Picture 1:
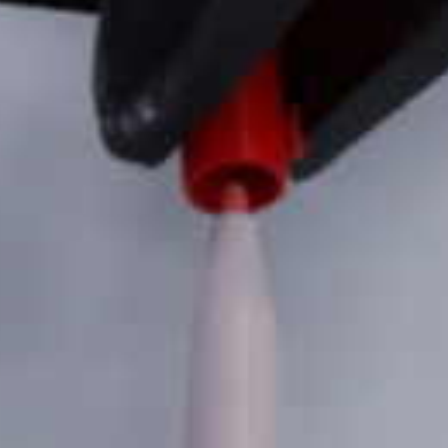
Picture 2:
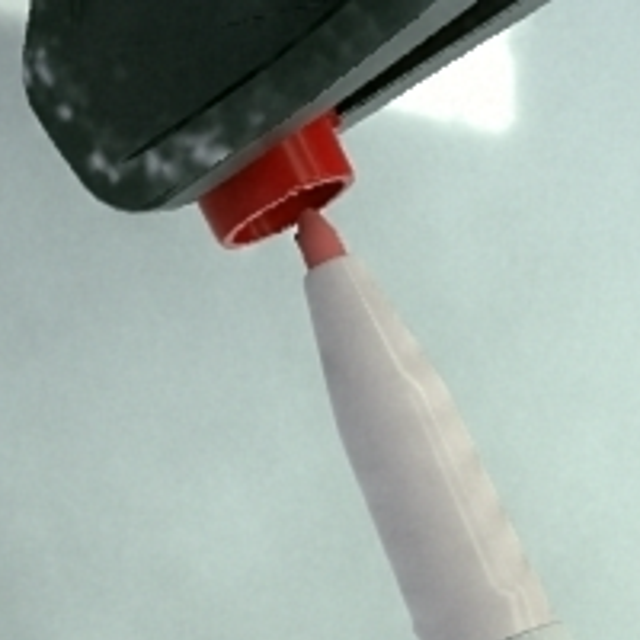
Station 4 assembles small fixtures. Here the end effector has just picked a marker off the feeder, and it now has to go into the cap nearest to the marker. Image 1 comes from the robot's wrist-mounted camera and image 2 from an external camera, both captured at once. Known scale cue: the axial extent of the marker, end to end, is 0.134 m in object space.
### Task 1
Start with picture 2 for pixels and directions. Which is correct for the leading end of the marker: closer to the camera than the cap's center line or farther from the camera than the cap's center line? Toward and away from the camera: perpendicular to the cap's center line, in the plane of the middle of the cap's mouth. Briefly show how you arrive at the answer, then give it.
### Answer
Picture 2: leading end at (305, 211), cap at (288, 212)
Picture 1: leading end at (235, 184), cap at (235, 188)
Let g be the gap along the axis, d the offset away from picture 2's camera, and s the offset to the right in picture 2
s ≈ 1.1 mm
In picture 2 it looks 0.5 mm out along the axis: 0.98 g + 0.2 d = 0.5
In picture 1 it looks 0.0 mm across the axis (right is positive): 0.48 d + 0.87 s = 0.0
Solving: g = 0.9 mm, d = -2.0 mm
Answer: closer
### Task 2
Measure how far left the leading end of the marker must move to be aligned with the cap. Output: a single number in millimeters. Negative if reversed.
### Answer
+1.1
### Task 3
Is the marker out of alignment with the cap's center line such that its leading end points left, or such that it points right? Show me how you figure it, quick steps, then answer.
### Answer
Leading end at (305, 211)
20 mm back along its center line: (421, 478)
If it were straight, that would be at (439, 472)
The difference has a component of 19.1 px left
At about 14.75 px/mm, that's 19.1 / 14.75 = 1.3 mm
Its rear end leans asin(1.3 / 20) = 4° that way, so its leading end points right
Answer: right
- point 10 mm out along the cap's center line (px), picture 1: (242, 279)
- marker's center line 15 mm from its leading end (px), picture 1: (233, 325)
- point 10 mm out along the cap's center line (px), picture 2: (354, 341)
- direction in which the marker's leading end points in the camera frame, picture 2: [-0.39, -0.92, 0.06]
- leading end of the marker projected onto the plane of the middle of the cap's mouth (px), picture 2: (299, 199)
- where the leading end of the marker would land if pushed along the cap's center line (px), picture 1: (234, 176)
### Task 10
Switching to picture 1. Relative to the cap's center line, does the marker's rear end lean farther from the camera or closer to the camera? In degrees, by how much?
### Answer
1° closer
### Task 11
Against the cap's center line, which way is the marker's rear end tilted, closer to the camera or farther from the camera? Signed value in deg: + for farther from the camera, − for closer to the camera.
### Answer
-1
